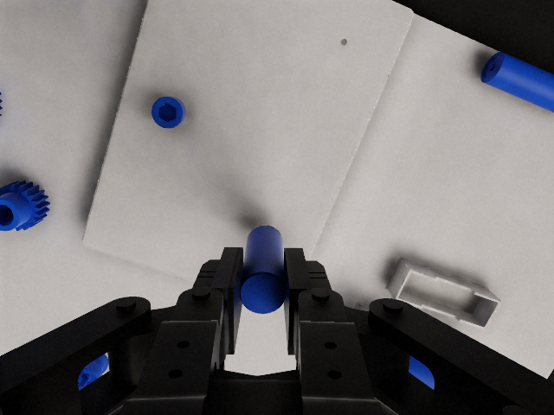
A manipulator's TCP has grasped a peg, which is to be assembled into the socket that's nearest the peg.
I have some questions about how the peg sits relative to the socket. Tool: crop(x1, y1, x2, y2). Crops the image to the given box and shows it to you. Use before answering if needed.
crop(210, 170, 360, 320)
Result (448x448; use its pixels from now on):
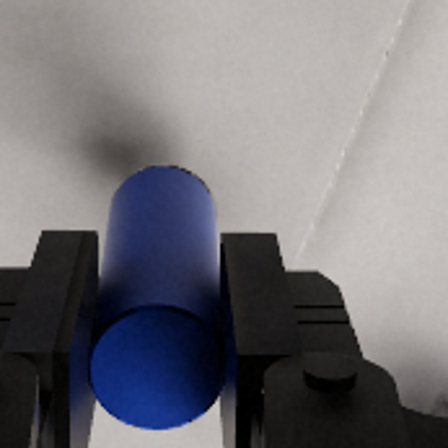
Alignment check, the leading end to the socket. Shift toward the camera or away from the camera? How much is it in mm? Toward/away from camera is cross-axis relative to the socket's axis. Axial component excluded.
4.0 mm away
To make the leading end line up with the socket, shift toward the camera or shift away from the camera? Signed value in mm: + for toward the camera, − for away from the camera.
-4.0
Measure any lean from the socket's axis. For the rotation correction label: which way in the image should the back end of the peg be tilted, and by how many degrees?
Right, 2°
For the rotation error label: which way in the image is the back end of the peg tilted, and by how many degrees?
Left, 2°
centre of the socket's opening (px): [163, 214]
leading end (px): [162, 215]
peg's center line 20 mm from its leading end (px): [160, 268]
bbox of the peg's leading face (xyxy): [109, 165, 214, 264]
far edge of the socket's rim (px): [166, 263]
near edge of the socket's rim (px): [160, 165]
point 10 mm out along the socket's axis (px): [165, 238]
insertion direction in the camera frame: [-0.05, -0.28, 0.96]
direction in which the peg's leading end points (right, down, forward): [-0.02, -0.28, 0.96]
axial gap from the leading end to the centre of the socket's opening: 10.4 mm
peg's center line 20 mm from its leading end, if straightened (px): [165, 267]
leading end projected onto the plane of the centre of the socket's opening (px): [160, 191]
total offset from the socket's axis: 4.0 mm
